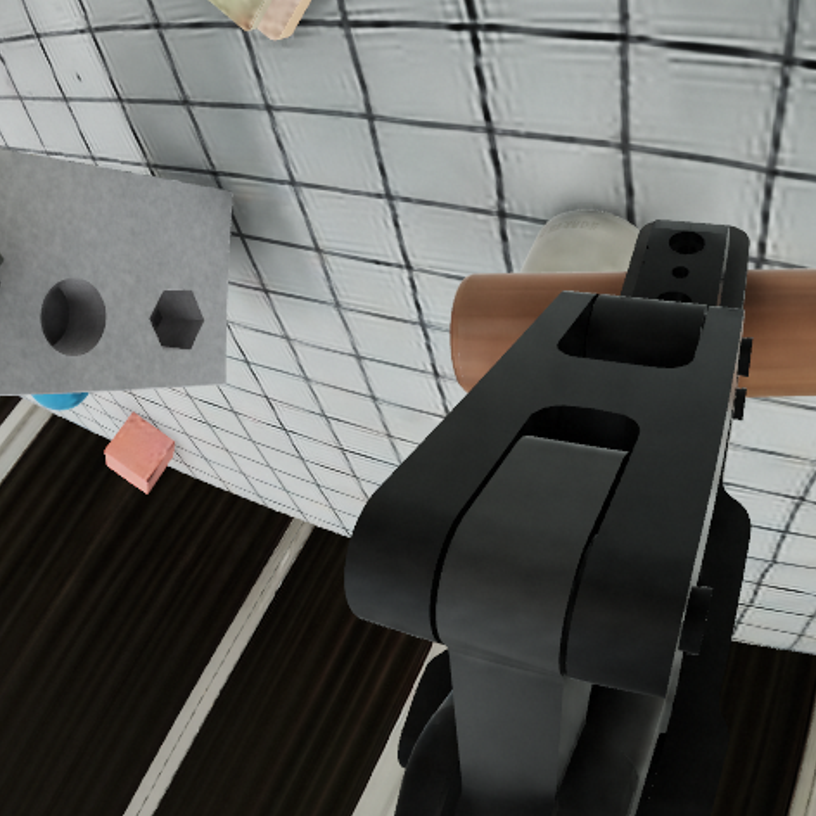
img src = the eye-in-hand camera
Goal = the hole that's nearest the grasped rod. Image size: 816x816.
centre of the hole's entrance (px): (74, 317)
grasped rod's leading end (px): (465, 333)
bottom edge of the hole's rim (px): (72, 356)
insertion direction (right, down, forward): [-0.87, 0.01, 0.49]
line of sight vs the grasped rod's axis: 73°
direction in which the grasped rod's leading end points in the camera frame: [-0.97, 0.01, 0.24]
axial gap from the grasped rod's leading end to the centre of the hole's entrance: 179 mm
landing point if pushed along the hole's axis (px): (68, 311)
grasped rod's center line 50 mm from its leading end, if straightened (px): (694, 340)
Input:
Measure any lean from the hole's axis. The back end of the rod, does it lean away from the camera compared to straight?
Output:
Yes
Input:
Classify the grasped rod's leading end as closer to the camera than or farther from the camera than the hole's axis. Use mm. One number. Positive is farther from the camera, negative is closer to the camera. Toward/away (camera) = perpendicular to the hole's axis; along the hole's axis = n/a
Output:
-3
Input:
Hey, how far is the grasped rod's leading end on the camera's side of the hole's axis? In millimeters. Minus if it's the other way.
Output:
3
